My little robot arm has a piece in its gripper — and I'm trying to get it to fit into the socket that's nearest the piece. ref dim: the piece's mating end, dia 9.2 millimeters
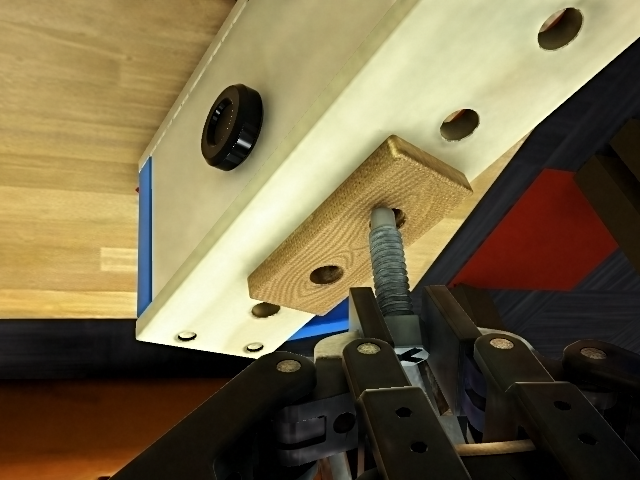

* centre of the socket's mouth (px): (387, 221)
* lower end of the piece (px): (381, 213)
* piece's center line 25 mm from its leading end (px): (390, 276)
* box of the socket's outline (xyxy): [370, 209, 405, 233]
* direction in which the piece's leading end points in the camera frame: [-0.05, -0.85, 0.53]
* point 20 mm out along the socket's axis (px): (403, 265)
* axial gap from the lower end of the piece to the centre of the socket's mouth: 2.9 mm
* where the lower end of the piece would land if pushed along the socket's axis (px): (379, 207)
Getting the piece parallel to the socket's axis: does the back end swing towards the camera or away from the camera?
towards
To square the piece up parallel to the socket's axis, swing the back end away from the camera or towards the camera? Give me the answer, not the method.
towards
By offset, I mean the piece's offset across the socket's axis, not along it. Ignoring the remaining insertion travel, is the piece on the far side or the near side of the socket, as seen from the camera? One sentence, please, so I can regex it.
It is on the near side.
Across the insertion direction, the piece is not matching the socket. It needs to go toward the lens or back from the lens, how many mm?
Back from the lens, 9.3 mm.
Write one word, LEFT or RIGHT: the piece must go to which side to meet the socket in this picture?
RIGHT
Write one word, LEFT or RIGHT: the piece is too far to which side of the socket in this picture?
LEFT
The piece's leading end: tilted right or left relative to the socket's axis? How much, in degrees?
10 deg right
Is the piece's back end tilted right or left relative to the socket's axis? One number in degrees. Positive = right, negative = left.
-10
